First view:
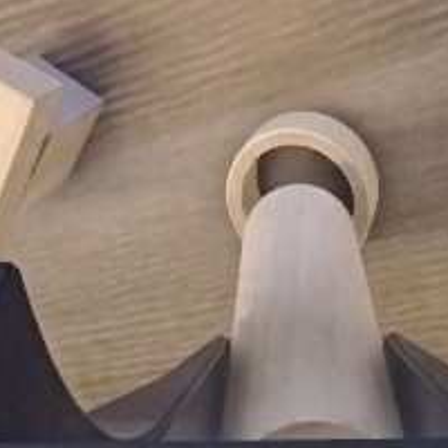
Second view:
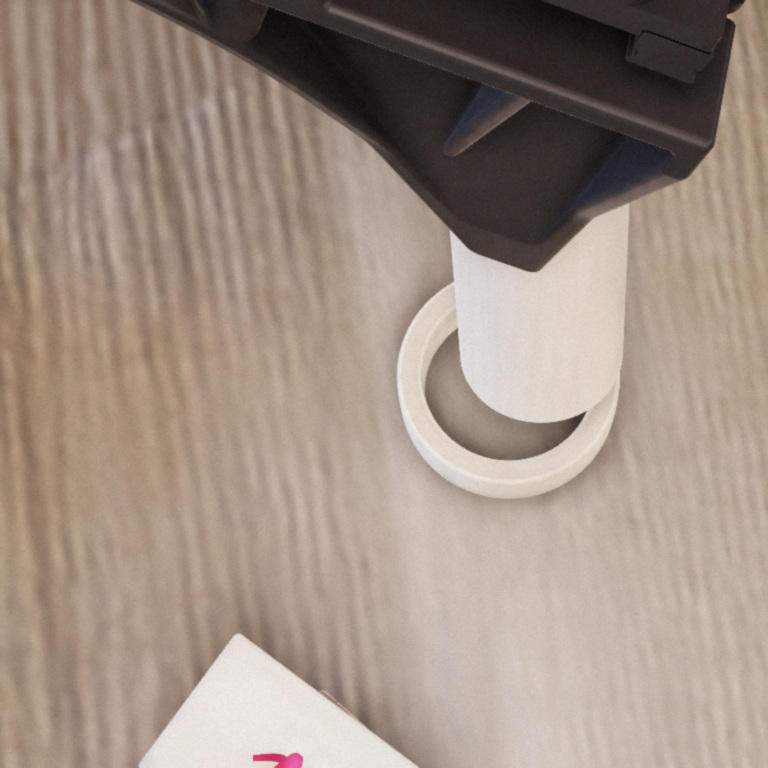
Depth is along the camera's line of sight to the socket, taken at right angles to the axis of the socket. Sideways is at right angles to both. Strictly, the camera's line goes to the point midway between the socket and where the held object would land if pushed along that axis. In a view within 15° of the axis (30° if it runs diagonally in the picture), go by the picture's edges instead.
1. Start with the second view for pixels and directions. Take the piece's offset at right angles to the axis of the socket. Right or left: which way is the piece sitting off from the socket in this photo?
right

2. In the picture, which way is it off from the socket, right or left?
right

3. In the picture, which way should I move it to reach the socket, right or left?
left

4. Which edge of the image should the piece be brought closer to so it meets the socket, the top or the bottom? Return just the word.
bottom

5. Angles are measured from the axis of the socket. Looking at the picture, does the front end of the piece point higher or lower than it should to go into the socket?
lower

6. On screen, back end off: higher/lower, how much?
Higher, 15.7°

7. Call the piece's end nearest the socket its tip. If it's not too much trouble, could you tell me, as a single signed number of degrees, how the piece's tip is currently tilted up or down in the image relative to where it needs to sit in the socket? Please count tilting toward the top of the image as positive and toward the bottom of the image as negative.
-15.7°
